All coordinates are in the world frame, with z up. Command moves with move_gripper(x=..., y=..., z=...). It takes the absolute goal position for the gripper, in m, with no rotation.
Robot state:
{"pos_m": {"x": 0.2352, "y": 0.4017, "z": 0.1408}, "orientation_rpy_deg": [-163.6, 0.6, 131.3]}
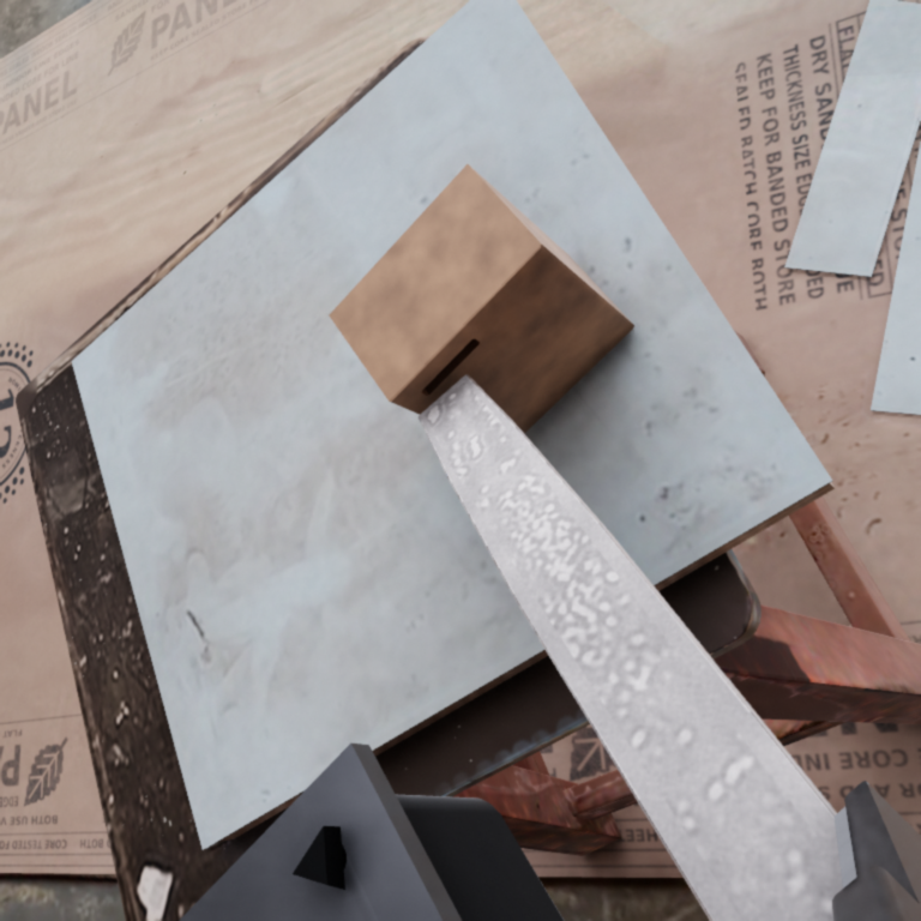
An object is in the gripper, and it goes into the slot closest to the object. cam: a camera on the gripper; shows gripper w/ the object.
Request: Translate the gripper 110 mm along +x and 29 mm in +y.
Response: move_gripper(x=0.3452, y=0.4307, z=0.1408)

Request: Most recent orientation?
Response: [-163.6, 0.6, 131.3]
